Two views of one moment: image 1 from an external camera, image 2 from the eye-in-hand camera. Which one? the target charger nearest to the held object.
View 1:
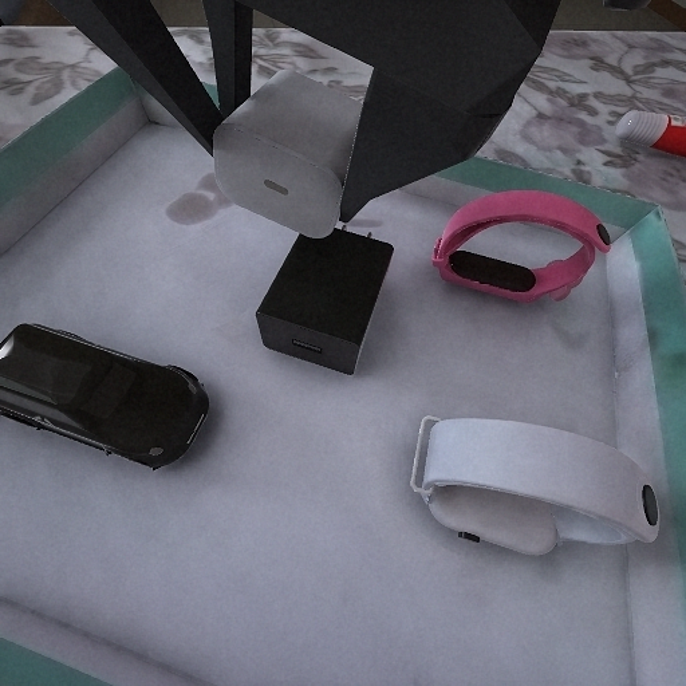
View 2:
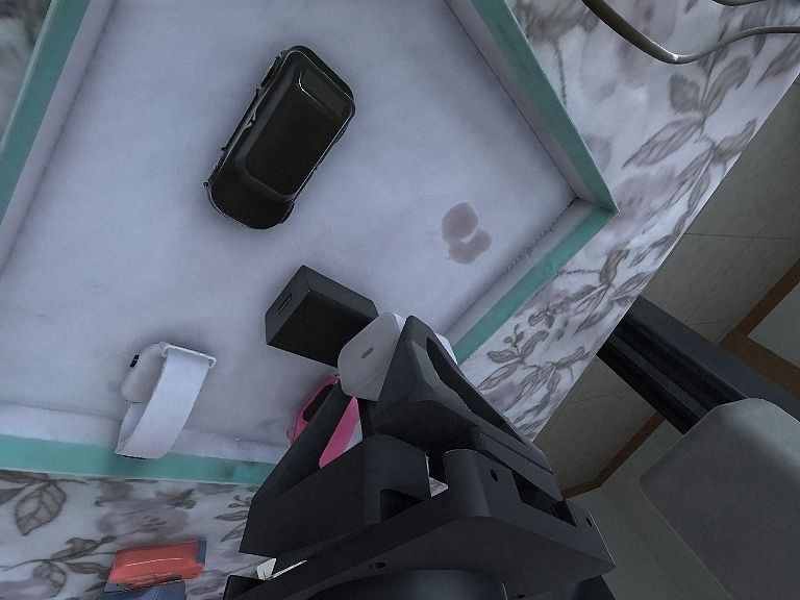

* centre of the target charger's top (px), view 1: (329, 275)
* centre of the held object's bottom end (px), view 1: (294, 188)
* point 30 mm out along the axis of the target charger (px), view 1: (333, 213)
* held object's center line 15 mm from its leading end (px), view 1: (301, 152)
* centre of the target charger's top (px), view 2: (328, 336)
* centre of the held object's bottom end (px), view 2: (391, 341)
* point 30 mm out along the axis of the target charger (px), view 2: (338, 376)
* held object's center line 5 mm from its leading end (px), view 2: (393, 348)
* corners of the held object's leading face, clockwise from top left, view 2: (340, 348), (386, 309), (438, 334), (395, 366)
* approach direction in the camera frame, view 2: [-0.33, -0.57, 0.75]
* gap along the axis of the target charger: 17.0 mm
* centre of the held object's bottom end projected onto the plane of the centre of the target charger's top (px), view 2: (382, 321)
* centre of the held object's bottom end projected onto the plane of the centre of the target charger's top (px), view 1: (296, 223)
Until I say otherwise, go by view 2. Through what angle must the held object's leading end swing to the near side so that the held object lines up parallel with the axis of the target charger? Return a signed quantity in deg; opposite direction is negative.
-9.5
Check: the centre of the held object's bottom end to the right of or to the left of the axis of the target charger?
right
